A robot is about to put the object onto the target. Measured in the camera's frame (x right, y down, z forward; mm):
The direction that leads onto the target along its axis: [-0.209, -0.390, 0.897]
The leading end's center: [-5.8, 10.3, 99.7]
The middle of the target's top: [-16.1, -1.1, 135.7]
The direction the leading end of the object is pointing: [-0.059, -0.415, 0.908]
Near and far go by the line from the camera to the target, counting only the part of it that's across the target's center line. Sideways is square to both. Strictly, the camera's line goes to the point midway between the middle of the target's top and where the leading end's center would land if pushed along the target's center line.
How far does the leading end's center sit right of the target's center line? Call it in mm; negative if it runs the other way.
3
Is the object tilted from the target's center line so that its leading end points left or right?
right
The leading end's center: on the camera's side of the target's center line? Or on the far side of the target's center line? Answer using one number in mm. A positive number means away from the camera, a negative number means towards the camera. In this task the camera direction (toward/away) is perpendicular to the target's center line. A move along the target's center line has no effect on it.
-3
